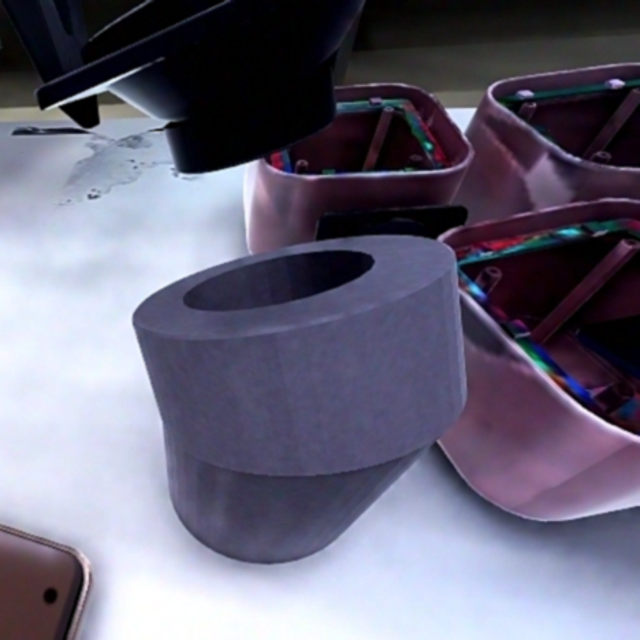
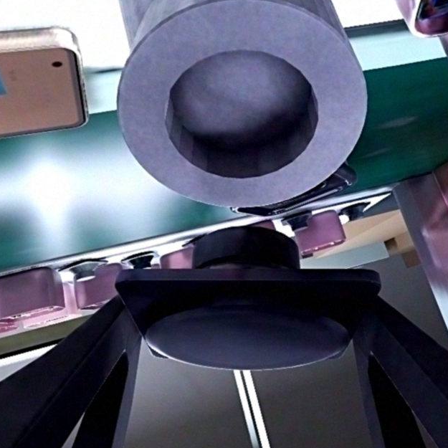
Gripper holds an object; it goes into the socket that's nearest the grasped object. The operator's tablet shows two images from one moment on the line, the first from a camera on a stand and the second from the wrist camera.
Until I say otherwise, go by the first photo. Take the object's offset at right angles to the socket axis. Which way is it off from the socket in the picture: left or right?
Right
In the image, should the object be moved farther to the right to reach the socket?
No
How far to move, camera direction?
21 mm away from the camera.
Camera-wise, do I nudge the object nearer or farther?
farther
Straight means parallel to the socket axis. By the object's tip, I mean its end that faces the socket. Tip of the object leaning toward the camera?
No
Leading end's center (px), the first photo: (250, 145)
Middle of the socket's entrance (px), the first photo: (270, 278)
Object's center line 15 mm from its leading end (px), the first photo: (232, 53)
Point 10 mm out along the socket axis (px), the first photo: (262, 238)
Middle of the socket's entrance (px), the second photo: (241, 120)
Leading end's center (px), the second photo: (245, 251)
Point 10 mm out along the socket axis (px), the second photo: (241, 141)
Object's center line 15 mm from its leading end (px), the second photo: (246, 306)
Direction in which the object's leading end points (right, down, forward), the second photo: [0.02, -0.79, 0.62]
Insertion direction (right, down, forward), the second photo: [0.01, -0.64, 0.77]
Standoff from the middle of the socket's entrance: 30 mm
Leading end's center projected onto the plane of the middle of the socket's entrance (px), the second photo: (243, 176)
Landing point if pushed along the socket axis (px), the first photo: (282, 302)
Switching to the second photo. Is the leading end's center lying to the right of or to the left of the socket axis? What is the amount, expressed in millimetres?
0 mm
